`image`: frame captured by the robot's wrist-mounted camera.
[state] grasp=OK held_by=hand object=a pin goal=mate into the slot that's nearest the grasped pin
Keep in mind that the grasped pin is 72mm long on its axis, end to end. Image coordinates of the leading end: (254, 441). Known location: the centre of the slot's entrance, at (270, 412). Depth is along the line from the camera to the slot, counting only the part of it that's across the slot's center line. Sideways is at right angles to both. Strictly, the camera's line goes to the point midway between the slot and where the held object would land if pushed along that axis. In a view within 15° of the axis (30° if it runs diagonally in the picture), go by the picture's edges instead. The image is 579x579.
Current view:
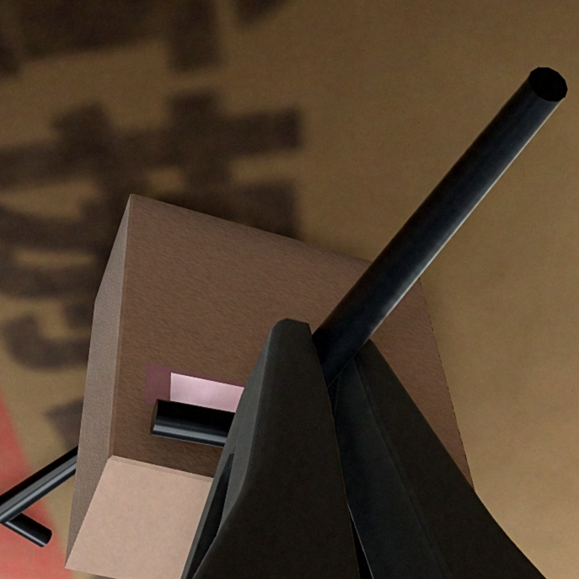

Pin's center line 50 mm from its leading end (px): (408, 253)
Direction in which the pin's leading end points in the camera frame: [-0.19, 0.33, 0.92]
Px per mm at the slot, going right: 7.0
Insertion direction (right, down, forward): [-0.30, 0.67, 0.68]
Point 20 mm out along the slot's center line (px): (327, 308)
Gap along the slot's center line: 0.42 cm
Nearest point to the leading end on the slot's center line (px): (281, 392)
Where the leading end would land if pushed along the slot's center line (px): (243, 462)
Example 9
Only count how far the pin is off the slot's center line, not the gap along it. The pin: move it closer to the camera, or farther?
Farther
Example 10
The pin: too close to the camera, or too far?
Too close
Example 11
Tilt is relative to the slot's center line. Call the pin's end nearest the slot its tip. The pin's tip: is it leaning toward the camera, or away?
away
